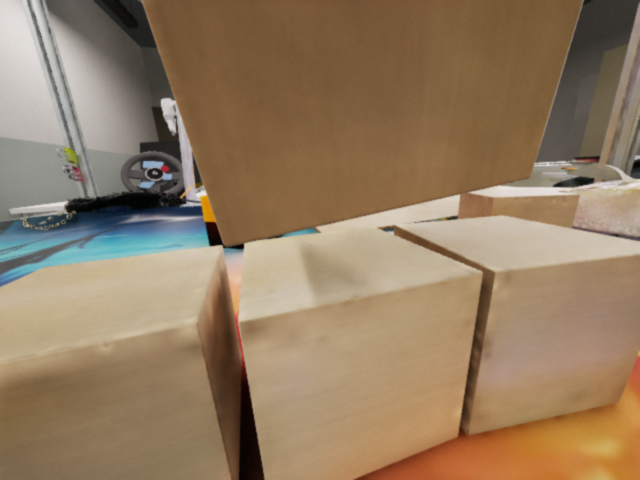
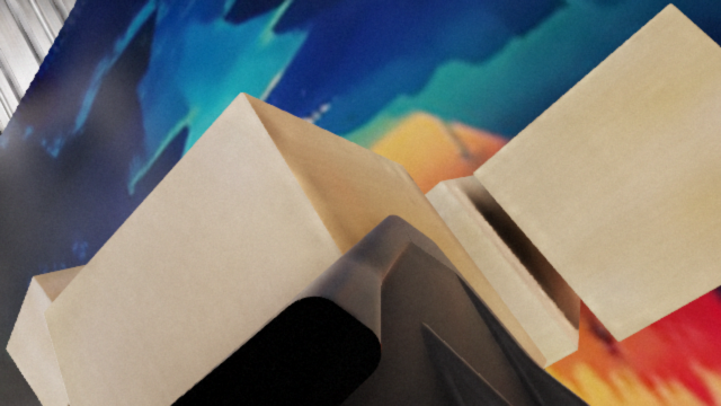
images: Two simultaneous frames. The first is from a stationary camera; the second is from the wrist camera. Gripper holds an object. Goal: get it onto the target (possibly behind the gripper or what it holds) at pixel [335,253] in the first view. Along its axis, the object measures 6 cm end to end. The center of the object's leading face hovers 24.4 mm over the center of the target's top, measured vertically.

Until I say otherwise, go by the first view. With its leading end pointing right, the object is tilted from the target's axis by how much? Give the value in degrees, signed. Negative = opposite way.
3
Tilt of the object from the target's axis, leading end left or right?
Right
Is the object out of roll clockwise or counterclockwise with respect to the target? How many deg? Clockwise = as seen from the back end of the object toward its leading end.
1° counterclockwise
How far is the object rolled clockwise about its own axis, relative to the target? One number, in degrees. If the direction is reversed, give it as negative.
-1
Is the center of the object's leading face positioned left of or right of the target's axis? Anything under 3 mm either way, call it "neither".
neither
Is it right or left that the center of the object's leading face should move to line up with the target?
Left
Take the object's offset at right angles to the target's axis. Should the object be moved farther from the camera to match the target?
Yes
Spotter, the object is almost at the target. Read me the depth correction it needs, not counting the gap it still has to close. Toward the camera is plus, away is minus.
-8 mm
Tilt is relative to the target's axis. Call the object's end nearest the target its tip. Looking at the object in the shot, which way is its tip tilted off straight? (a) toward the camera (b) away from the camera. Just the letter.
b
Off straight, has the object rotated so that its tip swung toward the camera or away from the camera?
Away from the camera
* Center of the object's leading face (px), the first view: (340, 177)
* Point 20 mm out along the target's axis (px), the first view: (332, 192)
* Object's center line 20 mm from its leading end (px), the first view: (334, 92)
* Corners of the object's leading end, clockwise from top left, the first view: (232, 177), (381, 152), (531, 179), (224, 249)
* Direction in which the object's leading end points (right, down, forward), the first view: [0.11, 0.88, 0.46]
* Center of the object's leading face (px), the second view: (378, 319)
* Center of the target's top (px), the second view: (427, 316)
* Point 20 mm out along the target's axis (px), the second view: (402, 341)
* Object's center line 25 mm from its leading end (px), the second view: (326, 334)
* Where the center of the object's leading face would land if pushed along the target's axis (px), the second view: (412, 293)
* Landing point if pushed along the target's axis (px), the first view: (342, 261)
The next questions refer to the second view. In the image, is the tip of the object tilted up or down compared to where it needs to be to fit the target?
down
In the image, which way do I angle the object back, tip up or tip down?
Tip up
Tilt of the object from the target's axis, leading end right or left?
Right
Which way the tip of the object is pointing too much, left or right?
It points too much to the right.
